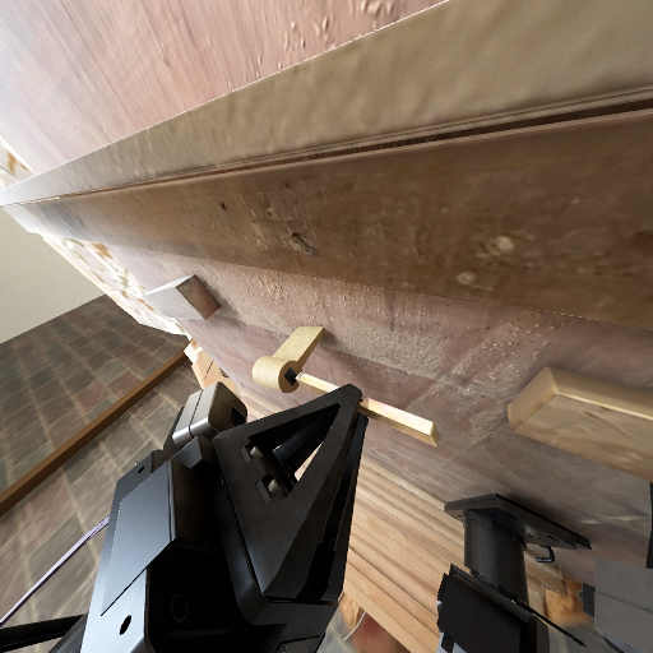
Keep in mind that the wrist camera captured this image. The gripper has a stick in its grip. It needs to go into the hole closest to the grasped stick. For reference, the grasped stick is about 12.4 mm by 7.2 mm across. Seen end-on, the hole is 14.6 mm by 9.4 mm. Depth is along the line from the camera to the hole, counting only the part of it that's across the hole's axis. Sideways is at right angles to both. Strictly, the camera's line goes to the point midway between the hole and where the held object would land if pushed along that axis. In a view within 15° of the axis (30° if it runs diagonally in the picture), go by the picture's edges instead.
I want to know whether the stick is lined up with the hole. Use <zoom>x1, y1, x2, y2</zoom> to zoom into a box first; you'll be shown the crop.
<zoom>230, 300, 360, 430</zoom>
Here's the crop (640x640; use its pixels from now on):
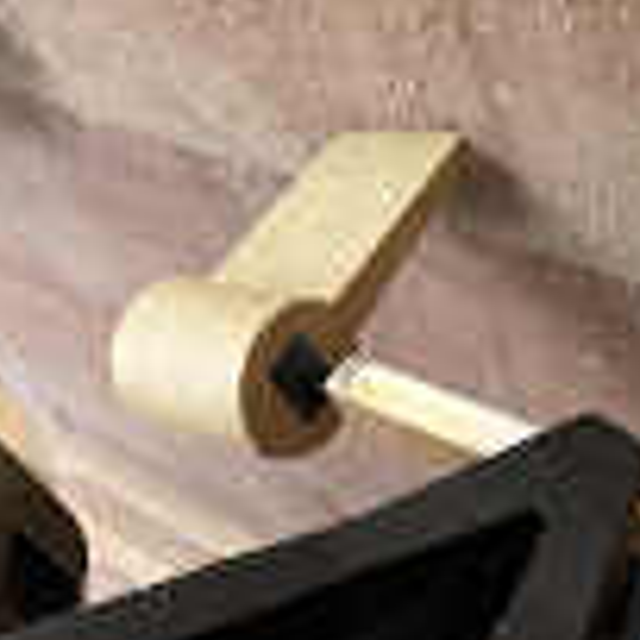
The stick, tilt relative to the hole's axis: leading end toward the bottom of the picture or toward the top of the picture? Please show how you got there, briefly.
Leading end at [349, 391]
20 mm back along its center line: [434, 426]
If it were straight, that would be at [439, 414]
The difference has a component of 13.2 px toward the bottom of the picture
At about 6.72 px/mm, that's 13.2 / 6.72 = 2.0 mm
Its rear end leans asin(2.0 / 20) = 6° that way, so its leading end points toward the top of the picture
So: up
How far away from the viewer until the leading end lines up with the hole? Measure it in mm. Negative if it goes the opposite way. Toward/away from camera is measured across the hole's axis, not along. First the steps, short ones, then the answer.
Leading end at [349, 391], hole at [303, 378]
Gap along the axis ≈ 12.0 mm
Pushed straight in, it lands at [302, 379]
Its miss has a component of 1.0 px toward the viewer
Scale that way ≈ 4.11 px/mm
Offset = 1.0 / 4.11 = 0.2 mm
So: 0.2
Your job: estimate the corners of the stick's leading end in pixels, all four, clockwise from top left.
[347, 351], [377, 397], [352, 430], [319, 385]
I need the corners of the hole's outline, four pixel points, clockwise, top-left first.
[298, 331], [338, 381], [308, 424], [266, 374]
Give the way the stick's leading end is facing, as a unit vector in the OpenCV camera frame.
[-0.75, -0.09, 0.65]
